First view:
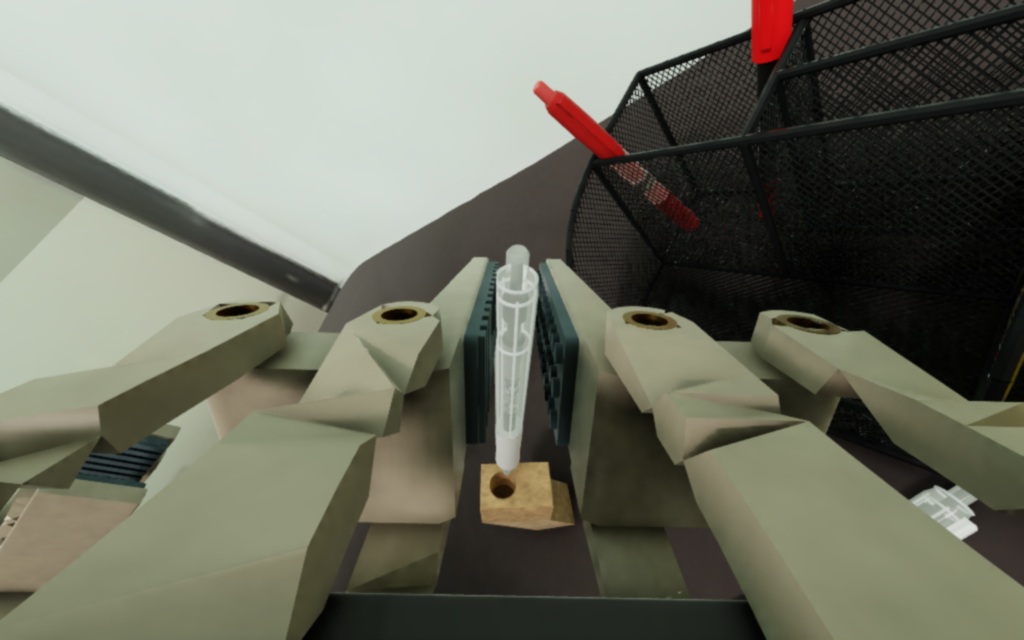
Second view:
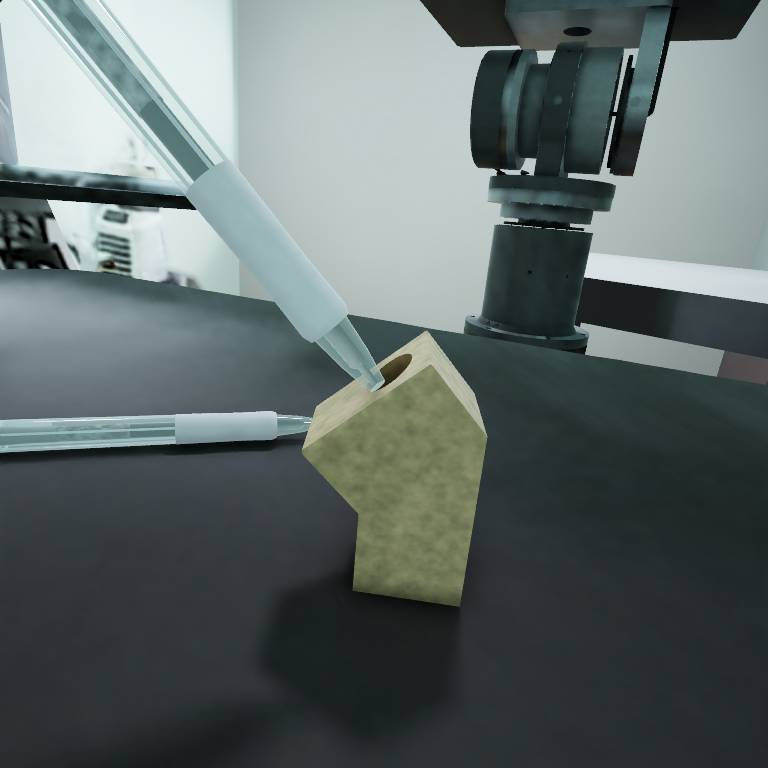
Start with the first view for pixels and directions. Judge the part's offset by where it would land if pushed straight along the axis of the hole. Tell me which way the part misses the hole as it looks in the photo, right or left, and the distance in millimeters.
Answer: Right, 2 millimeters
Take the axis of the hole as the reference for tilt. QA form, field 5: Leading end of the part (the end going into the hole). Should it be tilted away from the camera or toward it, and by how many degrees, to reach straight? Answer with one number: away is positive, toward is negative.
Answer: -4°
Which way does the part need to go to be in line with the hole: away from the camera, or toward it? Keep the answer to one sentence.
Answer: It needs to go toward the camera.
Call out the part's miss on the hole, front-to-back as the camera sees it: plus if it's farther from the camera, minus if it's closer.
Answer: +6 mm
